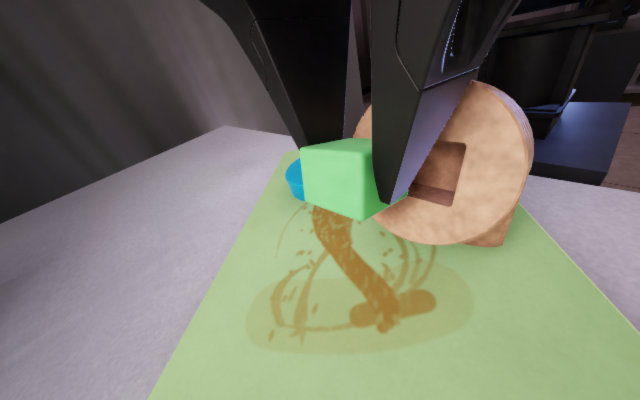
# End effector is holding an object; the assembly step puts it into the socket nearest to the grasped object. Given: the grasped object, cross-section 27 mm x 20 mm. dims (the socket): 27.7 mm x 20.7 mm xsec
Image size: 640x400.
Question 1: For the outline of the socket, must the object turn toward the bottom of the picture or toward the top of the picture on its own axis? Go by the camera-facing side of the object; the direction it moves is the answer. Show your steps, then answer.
Across its leading end, its midline runs from (377, 189) to (378, 138)
Matched to the socket, that would run from (375, 189) to (379, 138)
So it's rolled about 4° toward the top of the picture
Answer: Down
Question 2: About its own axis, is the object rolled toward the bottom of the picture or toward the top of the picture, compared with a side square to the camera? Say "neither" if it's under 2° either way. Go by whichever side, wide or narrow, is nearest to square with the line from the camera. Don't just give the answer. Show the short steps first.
Across its leading end, its midline runs from (377, 189) to (378, 138)
Square to the camera, that would run from (385, 189) to (369, 140)
So it's rolled about 22° toward the bottom of the picture
Answer: Down
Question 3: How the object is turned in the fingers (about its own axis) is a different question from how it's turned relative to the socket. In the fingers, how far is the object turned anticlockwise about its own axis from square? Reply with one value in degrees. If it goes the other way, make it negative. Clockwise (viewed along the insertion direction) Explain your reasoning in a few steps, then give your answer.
Across its leading end, its midline runs from (377, 189) to (378, 138)
Square in the fingers, that would run from (374, 189) to (380, 138)
So it's rolled about 6° anticlockwise
Answer: 6
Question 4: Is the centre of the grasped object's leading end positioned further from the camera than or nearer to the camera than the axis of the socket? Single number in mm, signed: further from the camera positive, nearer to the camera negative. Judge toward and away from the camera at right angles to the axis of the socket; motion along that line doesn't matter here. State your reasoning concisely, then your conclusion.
Leading end at (377, 165), socket at (414, 169)
Gap along the axis ≈ 1.7 mm
Pushed straight in, it lands at (379, 164)
Its miss has a component of 30.2 px further from the camera
Scale that way ≈ 2.54 px/mm
Offset = 30.2 / 2.54 = 11.9 mm
Answer: 11.9
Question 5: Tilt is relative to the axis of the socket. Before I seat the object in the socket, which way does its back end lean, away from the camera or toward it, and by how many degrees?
Away from the camera, by 3 degrees.
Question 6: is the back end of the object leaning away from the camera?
yes
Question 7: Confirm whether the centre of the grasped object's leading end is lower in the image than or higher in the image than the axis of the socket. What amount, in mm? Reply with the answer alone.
Higher, 6.5 mm
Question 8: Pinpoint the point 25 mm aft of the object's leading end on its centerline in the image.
(331, 180)
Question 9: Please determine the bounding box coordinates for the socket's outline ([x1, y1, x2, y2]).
[377, 135, 467, 207]
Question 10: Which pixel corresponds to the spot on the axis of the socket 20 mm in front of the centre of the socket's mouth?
(385, 183)
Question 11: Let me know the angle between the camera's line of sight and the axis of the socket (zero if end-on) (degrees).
25°
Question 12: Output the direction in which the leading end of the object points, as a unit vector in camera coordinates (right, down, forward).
[0.74, -0.29, 0.60]
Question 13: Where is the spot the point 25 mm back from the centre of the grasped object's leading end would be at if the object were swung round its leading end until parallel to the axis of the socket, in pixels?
(334, 180)
